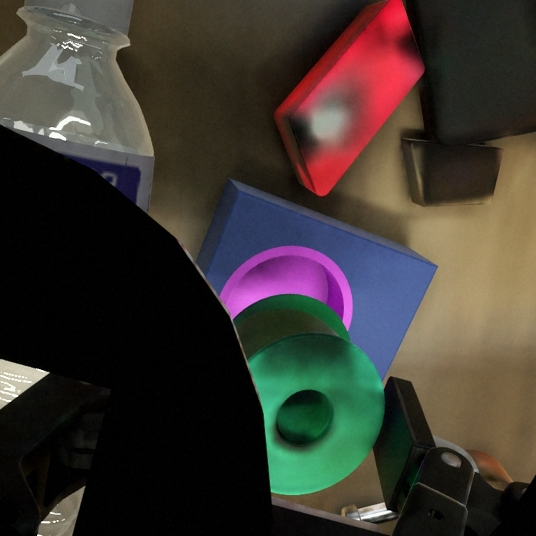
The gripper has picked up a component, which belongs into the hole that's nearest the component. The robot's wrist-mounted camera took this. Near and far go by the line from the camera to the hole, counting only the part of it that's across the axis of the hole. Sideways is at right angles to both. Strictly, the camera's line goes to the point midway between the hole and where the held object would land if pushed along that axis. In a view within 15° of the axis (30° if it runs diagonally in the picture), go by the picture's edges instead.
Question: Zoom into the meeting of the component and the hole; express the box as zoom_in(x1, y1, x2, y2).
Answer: zoom_in(80, 200, 410, 530)
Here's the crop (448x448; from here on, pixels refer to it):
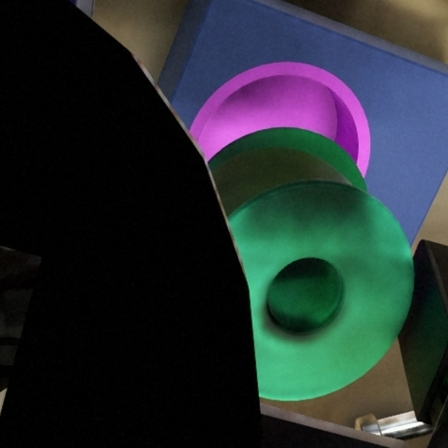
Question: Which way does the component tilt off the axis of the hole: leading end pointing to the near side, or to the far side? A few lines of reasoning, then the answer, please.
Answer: If it were straight, the component would be seen about 29° from end-on
It's seen about 27° from end-on
Its rear end leans 29 - 27 = 2° to the near side, so its leading end points to the far side
Answer: far side
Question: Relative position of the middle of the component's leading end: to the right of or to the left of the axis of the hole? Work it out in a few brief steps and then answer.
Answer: Leading end at (276, 220), hole at (277, 158)
Gap along the axis ≈ 36.3 mm
Pushed straight in, it lands at (248, 165)
Its miss has a component of 28.9 px left
Scale that way ≈ 3.41 px/mm
Offset = 28.9 / 3.41 = 8.5 mm
Answer: left
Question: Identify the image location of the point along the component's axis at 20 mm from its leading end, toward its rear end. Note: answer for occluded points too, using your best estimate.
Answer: (292, 257)
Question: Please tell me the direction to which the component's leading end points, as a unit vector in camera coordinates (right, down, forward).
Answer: [-0.16, -0.27, 0.95]
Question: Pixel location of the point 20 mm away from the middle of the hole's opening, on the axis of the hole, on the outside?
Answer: (294, 185)
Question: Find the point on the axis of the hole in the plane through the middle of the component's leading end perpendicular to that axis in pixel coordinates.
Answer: (309, 211)
